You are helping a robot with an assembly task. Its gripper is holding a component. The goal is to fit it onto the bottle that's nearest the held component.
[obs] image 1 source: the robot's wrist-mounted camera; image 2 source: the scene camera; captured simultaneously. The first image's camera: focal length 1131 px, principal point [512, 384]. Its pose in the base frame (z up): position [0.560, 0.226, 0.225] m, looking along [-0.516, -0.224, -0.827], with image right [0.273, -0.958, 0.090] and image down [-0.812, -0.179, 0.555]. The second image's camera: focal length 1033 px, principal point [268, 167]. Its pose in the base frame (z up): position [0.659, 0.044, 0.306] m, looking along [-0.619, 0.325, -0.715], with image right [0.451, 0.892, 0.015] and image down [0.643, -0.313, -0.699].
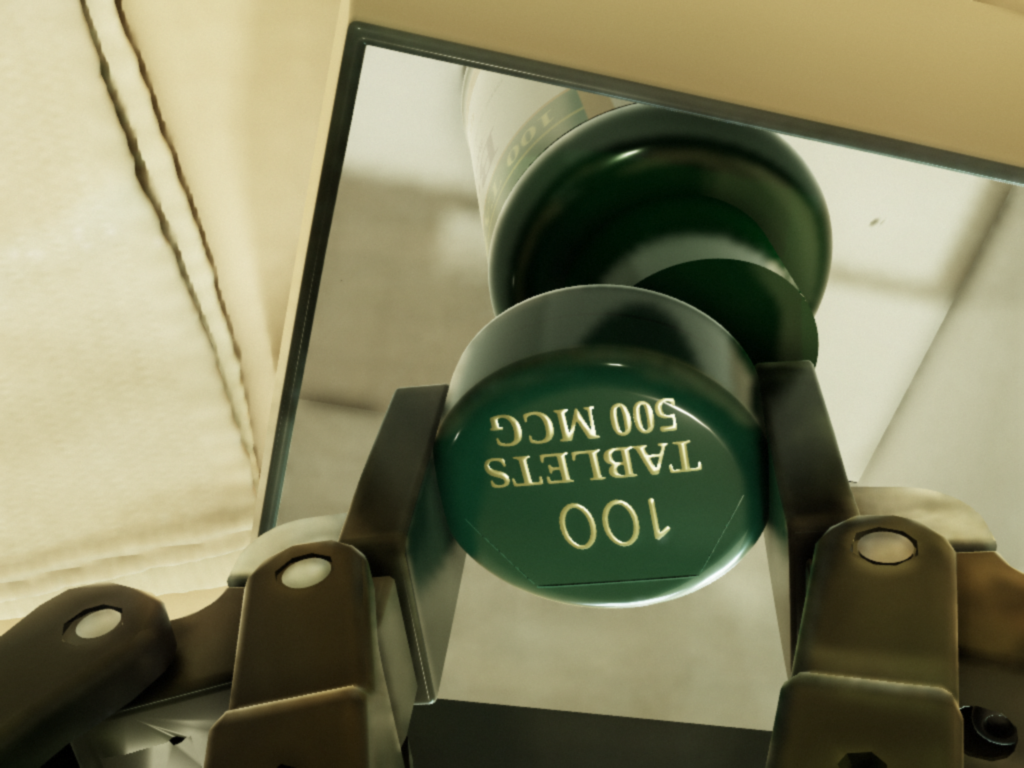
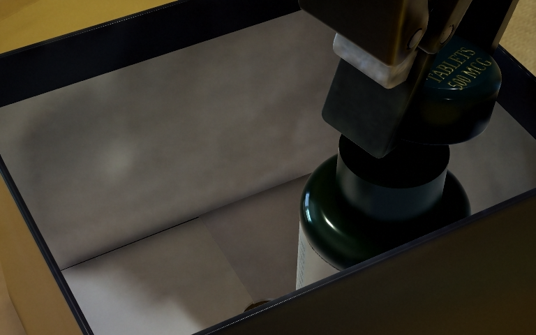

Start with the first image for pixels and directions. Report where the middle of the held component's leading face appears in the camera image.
[604, 414]
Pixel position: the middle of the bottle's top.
[700, 365]
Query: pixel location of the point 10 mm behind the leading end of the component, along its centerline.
[601, 467]
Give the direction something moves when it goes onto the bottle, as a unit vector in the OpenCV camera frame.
[-0.09, -0.56, 0.83]
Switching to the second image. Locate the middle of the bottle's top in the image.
[394, 148]
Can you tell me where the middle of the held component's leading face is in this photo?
[419, 106]
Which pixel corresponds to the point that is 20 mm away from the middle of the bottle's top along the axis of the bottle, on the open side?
[402, 93]
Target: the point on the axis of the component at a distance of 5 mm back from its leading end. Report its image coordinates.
[423, 91]
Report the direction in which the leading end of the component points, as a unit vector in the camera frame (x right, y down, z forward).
[-0.12, 0.81, 0.58]
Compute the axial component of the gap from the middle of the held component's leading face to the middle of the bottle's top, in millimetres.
5.4 mm
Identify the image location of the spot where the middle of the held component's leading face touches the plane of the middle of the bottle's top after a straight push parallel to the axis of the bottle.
[417, 120]
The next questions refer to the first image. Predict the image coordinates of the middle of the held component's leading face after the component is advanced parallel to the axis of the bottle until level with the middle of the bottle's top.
[598, 390]
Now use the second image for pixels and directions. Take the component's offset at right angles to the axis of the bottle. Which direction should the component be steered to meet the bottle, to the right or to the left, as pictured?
It should be steered to the left.
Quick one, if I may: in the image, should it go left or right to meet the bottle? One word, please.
left
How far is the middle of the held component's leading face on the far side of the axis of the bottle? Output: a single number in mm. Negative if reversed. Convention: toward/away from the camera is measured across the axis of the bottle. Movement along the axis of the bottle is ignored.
12.4
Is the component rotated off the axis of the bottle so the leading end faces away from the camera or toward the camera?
toward
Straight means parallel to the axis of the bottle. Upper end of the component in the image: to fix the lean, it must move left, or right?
left
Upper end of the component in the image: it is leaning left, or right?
right
